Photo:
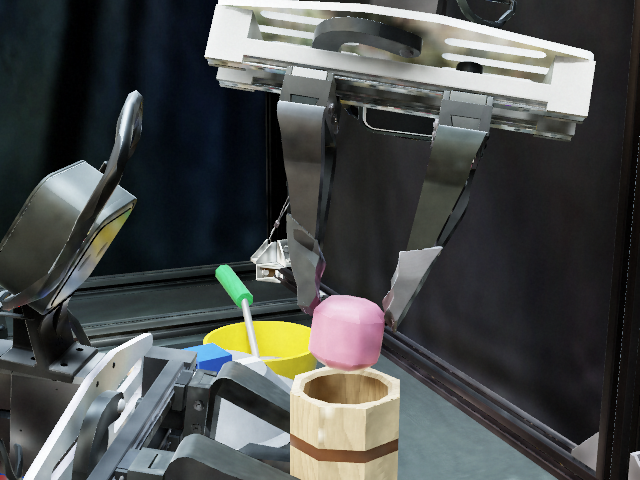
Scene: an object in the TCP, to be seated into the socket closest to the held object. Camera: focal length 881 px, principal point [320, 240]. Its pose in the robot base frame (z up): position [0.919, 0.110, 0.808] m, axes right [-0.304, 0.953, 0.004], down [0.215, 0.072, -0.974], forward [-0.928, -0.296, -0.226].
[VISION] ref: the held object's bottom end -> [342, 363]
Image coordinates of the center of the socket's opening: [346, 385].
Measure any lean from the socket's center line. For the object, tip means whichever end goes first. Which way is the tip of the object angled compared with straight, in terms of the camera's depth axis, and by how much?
Toward the camera, 3°
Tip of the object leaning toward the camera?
Yes
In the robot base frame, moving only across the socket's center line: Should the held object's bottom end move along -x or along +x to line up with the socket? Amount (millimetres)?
+x, 2.0 mm
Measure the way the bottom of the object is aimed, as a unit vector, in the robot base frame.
[0.09, -0.12, -0.99]
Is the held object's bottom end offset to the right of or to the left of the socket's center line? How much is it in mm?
Left, 1.6 mm
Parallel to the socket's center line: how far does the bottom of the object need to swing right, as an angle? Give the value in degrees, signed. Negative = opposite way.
8
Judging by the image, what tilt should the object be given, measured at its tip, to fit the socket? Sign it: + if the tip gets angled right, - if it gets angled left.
8°
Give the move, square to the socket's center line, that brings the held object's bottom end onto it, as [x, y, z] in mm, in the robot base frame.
[2.0, 2.2, 0.0]
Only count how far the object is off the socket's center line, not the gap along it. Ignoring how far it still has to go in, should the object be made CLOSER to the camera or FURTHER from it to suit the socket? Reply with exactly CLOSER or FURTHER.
CLOSER
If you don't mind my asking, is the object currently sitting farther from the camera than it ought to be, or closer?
farther
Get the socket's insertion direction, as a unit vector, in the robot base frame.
[0.00, 0.00, -1.00]
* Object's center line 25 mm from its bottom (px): [352, 301]
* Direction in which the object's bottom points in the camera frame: [-0.15, 0.97, 0.18]
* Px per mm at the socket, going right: 2.6
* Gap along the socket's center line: 8.5 mm
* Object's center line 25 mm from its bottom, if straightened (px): [343, 301]
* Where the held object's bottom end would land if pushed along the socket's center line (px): [342, 383]
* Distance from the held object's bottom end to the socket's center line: 2.9 mm
